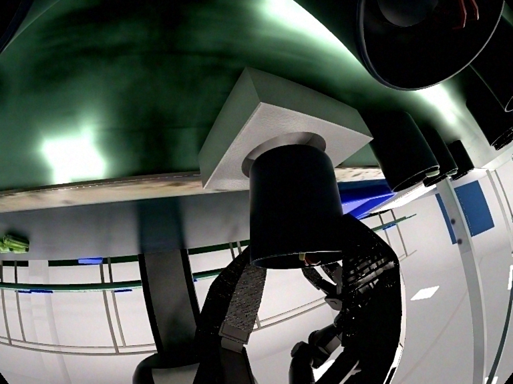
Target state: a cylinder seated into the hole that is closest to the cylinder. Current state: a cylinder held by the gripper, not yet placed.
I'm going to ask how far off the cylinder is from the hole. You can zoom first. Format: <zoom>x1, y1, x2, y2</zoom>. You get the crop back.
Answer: <zoom>220, 80, 430, 290</zoom>
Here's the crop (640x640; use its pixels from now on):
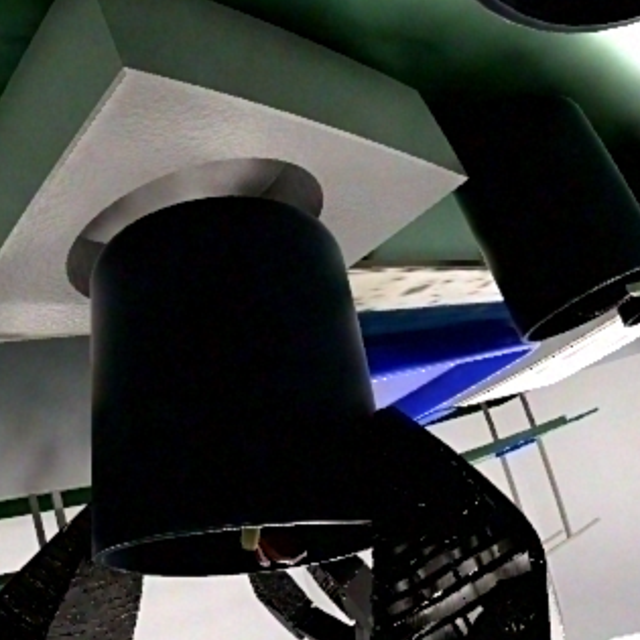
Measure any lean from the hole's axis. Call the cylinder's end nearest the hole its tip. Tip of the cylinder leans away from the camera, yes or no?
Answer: Yes
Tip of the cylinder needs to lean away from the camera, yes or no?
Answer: No
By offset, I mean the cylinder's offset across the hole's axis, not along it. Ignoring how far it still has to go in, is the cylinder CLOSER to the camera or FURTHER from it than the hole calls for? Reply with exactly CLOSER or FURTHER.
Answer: FURTHER
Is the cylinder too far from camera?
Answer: Yes
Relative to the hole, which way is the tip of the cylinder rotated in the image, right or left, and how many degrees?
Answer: Right, 10 degrees
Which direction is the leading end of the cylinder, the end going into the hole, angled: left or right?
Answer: right
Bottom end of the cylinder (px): [216, 274]
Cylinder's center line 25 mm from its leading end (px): [227, 365]
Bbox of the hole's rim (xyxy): [65, 157, 323, 306]
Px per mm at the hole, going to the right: 4.1
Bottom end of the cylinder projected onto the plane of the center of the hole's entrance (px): [208, 249]
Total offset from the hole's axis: 5.5 mm
